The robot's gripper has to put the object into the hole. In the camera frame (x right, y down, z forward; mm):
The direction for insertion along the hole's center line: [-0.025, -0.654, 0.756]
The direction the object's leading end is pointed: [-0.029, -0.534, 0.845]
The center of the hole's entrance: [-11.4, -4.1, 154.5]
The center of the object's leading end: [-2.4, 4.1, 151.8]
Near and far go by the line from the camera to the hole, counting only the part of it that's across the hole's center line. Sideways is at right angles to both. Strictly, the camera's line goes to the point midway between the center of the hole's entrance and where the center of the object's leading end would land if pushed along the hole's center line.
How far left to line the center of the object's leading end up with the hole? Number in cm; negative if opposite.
0.90
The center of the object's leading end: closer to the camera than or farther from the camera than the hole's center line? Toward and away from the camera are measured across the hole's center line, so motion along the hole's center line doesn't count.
Farther
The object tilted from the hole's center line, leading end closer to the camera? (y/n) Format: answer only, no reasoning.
No
